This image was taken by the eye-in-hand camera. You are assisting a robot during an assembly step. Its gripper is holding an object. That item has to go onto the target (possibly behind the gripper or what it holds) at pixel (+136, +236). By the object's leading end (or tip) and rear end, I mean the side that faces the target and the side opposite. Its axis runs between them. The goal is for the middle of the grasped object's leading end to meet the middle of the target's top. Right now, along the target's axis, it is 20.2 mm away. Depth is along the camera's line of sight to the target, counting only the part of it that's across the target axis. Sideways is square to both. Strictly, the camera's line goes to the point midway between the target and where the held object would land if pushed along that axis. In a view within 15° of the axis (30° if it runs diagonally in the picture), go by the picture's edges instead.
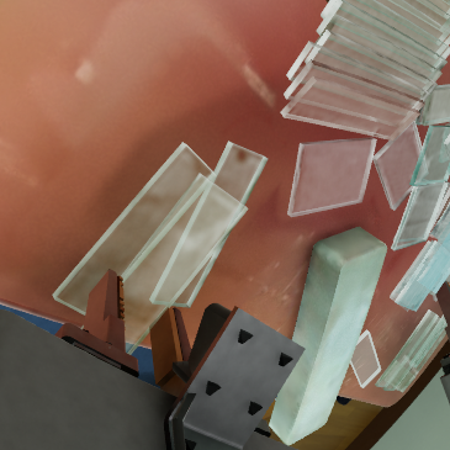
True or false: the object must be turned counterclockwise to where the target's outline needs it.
False

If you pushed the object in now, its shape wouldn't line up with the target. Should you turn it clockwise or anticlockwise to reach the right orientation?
Turn it clockwise.

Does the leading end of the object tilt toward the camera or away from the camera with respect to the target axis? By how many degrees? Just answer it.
away, 18 degrees

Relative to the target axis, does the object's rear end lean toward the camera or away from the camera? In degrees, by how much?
toward, 18 degrees

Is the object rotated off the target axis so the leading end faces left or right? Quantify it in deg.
right, 9 degrees

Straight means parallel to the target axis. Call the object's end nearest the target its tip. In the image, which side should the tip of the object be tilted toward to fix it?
Left

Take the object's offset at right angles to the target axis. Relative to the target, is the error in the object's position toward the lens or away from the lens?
Away from the lens

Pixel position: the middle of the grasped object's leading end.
[157, 274]

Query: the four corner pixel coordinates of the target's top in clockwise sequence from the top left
[187, 144], [217, 175], [92, 319], [53, 299]

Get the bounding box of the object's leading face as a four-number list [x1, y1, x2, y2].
[74, 172, 245, 361]

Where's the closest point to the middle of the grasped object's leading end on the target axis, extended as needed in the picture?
[157, 259]

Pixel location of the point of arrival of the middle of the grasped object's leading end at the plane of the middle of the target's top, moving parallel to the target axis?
[137, 251]
